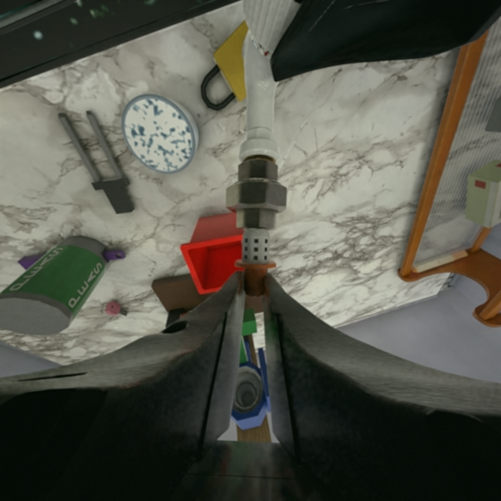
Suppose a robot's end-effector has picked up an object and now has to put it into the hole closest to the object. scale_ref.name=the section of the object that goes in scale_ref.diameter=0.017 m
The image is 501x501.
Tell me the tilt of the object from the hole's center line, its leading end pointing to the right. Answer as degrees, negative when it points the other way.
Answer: +1
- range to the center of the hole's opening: 12.6 cm
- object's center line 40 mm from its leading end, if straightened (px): (255, 291)
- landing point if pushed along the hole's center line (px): (256, 228)
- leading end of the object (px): (256, 229)
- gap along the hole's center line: 0.6 mm
